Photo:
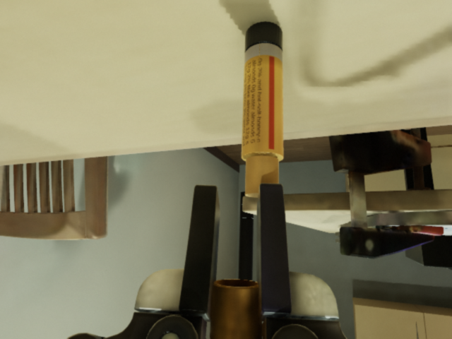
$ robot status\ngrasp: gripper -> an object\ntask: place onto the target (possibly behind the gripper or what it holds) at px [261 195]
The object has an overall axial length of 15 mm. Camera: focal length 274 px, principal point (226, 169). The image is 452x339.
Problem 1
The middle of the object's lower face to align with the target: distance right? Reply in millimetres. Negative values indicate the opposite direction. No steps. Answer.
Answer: 7

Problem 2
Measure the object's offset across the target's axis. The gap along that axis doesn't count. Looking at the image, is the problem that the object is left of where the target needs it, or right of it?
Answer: It's left of it.

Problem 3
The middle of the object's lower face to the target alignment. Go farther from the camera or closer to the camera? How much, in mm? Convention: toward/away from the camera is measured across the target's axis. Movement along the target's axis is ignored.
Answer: Hard to tell from this view: probably between 2 mm closer and 9 mm farther. A closer look or another angle would help.

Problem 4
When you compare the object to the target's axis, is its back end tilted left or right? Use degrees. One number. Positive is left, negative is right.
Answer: -1
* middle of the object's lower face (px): (236, 282)
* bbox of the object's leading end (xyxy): [211, 278, 261, 287]
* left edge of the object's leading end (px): (212, 281)
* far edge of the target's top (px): (261, 197)
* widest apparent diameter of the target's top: 34 px
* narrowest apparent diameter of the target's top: 5 px
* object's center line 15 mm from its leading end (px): (235, 337)
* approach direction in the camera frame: [0.04, -0.97, 0.23]
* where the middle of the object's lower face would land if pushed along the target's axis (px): (239, 192)
